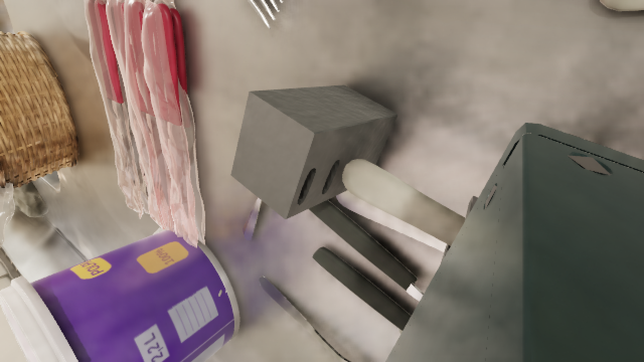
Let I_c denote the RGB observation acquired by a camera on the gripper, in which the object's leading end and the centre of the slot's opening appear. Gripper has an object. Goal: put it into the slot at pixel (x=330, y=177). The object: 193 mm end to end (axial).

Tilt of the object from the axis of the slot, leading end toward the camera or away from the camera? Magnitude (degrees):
toward, 1 degree
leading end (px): [344, 169]
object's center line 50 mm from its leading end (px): [436, 220]
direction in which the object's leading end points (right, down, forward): [-0.79, -0.47, 0.40]
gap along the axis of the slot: 3.0 mm
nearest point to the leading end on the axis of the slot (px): [335, 180]
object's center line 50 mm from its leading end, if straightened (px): [432, 227]
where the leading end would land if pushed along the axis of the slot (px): [339, 166]
